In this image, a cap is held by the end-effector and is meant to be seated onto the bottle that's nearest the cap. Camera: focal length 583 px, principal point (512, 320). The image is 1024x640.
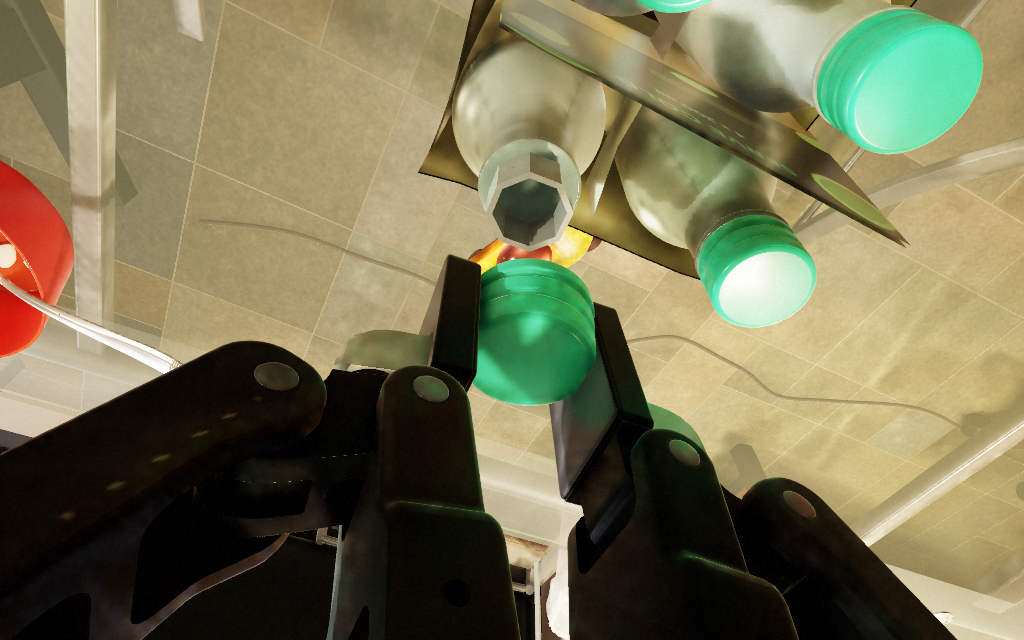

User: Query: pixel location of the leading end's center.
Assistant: (529, 308)

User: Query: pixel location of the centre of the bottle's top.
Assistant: (529, 213)

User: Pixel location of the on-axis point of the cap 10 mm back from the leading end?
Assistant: (527, 343)

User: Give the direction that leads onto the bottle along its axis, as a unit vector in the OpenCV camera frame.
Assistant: [0.02, -0.61, 0.80]

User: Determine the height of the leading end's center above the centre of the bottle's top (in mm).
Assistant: 27.8

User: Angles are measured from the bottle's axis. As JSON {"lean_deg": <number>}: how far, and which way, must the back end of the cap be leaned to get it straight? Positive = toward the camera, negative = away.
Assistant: {"lean_deg": 5}

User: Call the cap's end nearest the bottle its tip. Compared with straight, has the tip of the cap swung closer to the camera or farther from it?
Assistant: closer

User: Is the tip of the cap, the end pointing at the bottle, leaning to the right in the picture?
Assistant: Yes

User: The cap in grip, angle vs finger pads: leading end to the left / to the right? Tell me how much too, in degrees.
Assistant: 2° right

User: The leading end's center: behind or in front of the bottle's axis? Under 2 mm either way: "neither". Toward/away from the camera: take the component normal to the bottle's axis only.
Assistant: behind

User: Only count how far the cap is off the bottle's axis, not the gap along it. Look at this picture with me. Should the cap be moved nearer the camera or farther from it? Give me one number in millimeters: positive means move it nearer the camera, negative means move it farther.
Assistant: +7.0 mm
